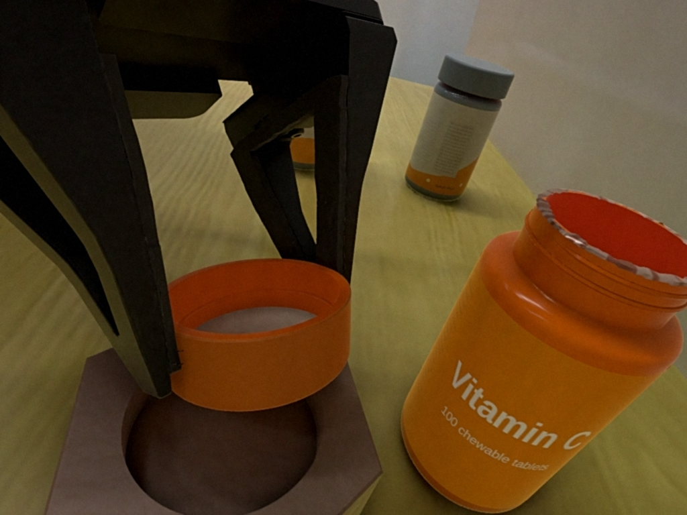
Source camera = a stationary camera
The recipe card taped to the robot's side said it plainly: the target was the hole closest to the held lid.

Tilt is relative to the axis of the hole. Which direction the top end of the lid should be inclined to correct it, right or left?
It should be inclined to the right.

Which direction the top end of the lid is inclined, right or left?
It is inclined to the left.

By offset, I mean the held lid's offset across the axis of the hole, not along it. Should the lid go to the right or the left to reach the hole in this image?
The left

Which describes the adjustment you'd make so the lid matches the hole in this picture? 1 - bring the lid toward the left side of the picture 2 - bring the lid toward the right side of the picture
1

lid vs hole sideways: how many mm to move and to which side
5.9 mm, left

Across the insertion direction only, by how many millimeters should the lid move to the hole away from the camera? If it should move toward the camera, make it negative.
-12.1 mm

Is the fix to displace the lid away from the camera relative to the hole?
No

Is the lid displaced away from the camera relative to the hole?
Yes

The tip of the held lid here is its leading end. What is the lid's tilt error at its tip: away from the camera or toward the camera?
The tip is off by 18° toward the camera.
